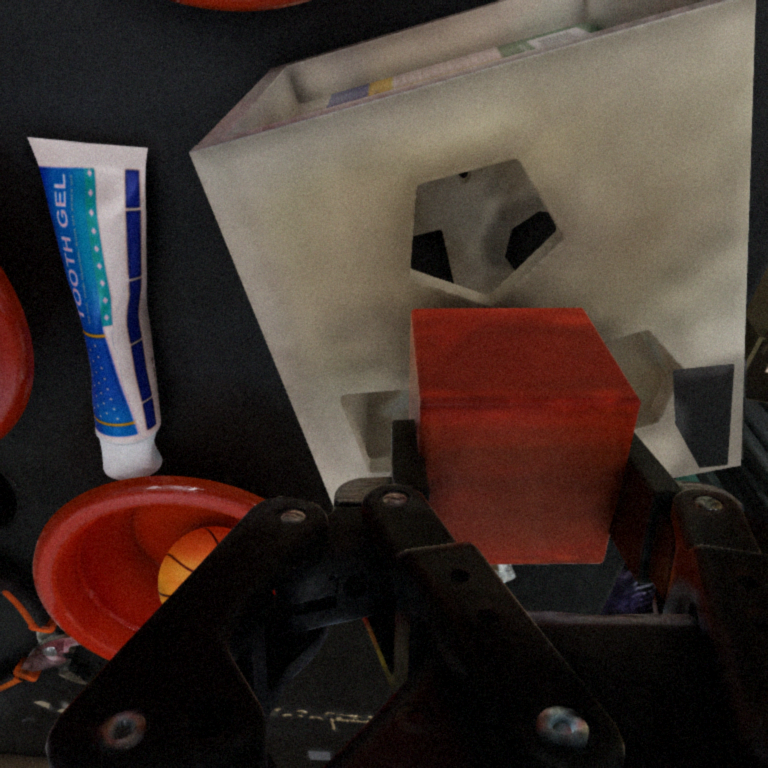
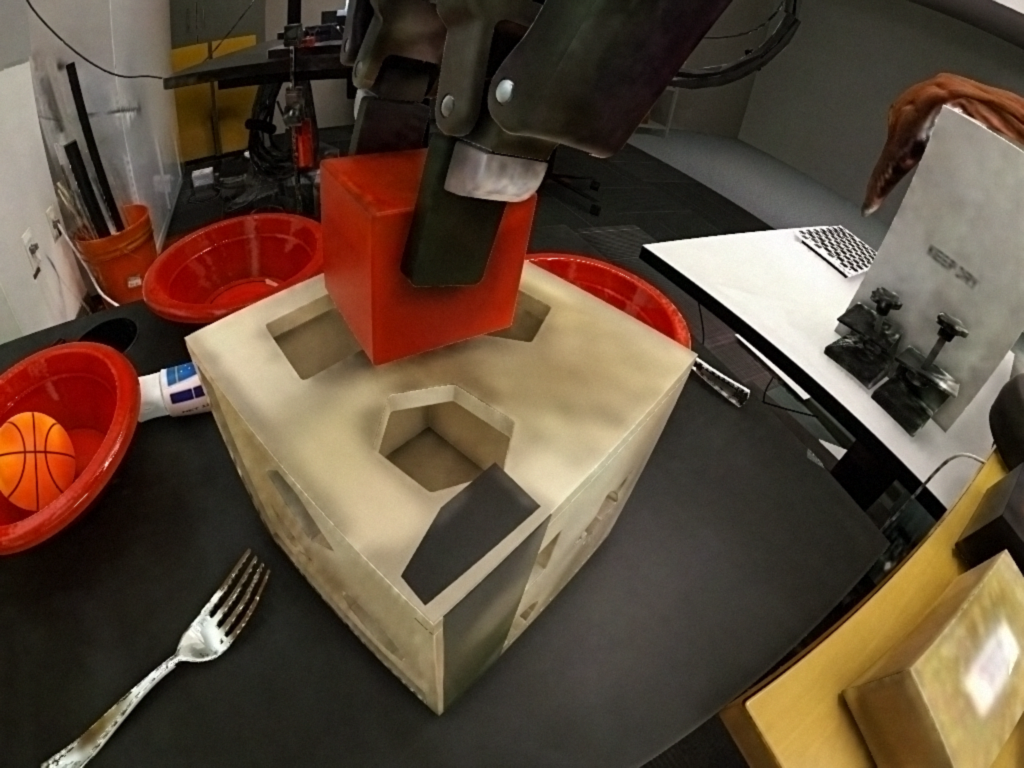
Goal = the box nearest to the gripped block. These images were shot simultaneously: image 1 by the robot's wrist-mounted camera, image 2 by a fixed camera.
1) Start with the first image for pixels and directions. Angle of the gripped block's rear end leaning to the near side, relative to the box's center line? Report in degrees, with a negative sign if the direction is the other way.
1

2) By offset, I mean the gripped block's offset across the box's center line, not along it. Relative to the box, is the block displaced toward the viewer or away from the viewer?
Away from the viewer

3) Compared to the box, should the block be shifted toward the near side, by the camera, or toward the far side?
Toward the near side, 6.8 mm.

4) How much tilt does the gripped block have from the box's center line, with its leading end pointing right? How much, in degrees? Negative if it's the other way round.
-1

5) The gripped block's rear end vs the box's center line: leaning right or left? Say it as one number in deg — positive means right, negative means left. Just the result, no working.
1

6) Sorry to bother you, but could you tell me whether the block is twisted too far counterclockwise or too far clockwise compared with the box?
Clockwise

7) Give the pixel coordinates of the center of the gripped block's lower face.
(490, 383)

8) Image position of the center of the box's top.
(503, 331)

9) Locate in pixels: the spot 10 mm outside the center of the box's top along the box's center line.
(508, 348)

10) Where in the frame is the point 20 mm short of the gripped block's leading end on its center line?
(501, 424)

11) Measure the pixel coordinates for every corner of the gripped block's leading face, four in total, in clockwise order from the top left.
(410, 307), (584, 305), (559, 450), (407, 451)

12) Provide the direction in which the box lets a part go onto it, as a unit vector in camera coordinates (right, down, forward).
[0.00, -0.55, 0.84]

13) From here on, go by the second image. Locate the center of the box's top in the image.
(443, 341)

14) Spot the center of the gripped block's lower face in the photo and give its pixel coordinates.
(414, 306)

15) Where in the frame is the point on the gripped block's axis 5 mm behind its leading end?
(415, 293)

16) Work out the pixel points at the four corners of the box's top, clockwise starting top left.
(183, 338), (451, 222), (700, 353), (435, 628)

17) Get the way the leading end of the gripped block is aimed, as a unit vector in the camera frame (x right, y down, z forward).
[-0.16, 0.73, 0.67]

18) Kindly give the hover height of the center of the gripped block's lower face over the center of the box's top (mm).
14.5

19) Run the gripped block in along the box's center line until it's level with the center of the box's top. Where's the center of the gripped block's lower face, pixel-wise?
(414, 341)

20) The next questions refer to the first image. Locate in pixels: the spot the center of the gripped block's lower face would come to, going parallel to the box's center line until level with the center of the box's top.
(484, 357)

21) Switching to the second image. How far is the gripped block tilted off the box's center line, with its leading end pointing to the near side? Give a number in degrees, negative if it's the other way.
0
